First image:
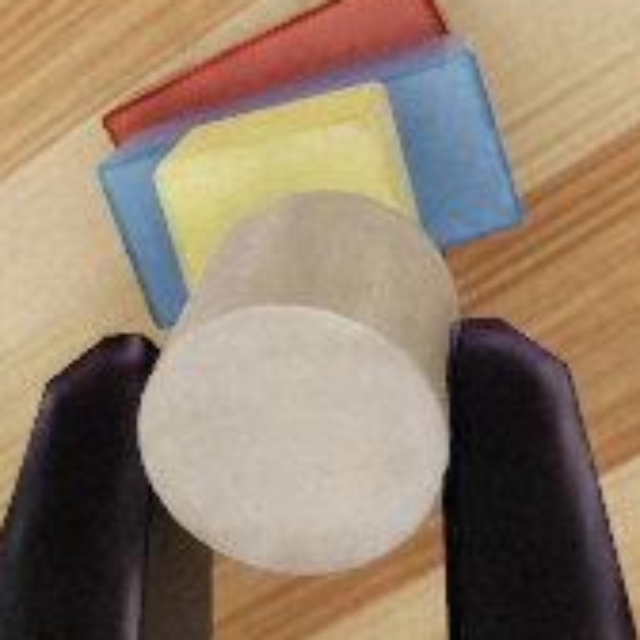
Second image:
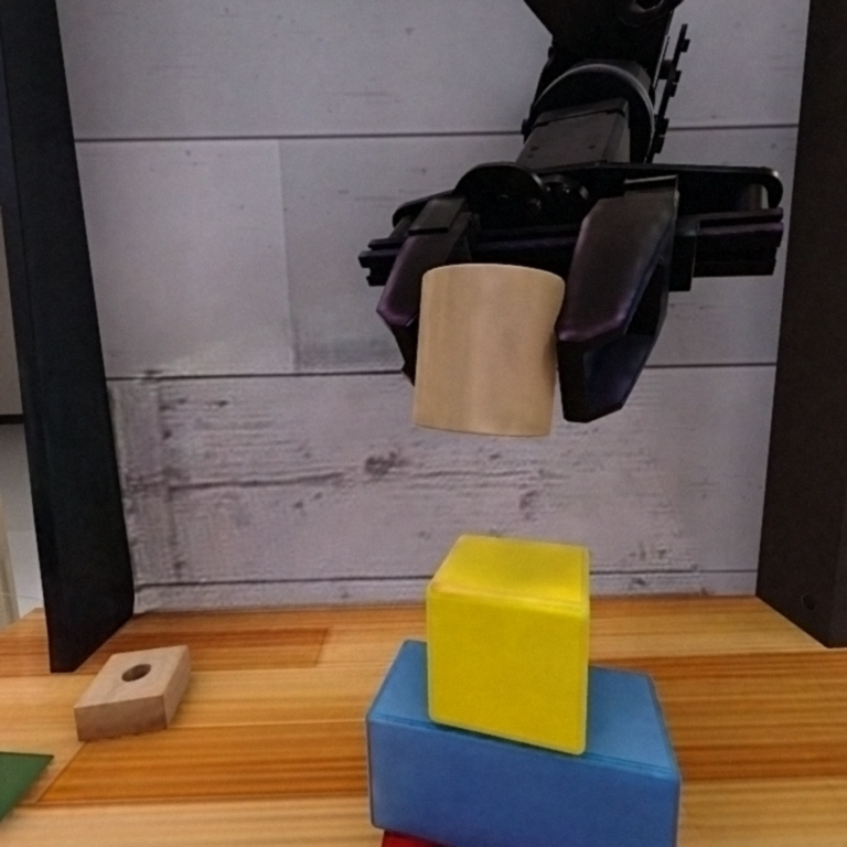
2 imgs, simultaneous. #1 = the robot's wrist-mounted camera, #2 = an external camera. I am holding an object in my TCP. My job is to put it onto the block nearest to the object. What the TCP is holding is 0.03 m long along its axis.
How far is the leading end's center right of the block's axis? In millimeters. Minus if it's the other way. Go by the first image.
6.6
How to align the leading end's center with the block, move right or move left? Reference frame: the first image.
Left
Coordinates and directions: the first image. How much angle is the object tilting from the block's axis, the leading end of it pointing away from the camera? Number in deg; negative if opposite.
-7
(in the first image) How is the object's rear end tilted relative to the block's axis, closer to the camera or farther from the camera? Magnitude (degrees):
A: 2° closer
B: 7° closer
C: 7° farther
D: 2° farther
C
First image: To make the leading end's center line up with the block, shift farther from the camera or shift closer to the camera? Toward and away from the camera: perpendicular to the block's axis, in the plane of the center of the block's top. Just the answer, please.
Farther
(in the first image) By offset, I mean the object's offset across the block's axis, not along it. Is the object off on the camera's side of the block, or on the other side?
the camera's side
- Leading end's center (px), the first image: [328, 309]
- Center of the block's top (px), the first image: [290, 247]
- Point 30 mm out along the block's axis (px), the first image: [262, 321]
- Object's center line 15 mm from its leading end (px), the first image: [311, 373]
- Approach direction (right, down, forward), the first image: [0.07, -0.36, 0.93]
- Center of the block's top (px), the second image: [513, 563]
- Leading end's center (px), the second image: [480, 428]
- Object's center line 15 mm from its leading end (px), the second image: [486, 355]
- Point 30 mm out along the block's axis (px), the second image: [514, 422]
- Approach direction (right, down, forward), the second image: [0.02, 0.99, 0.16]
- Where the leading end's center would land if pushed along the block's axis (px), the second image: [480, 557]
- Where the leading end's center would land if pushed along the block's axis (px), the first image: [345, 240]
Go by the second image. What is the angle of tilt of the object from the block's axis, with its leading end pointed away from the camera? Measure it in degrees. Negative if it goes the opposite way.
-5
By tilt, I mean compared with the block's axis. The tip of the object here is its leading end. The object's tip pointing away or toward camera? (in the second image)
toward
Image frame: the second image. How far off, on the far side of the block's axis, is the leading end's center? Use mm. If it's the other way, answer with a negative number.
2.1
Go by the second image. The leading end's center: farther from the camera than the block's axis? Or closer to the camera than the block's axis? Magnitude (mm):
2.1 mm farther
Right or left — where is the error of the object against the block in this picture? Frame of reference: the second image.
Left
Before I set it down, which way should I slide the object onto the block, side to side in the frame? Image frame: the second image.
Right
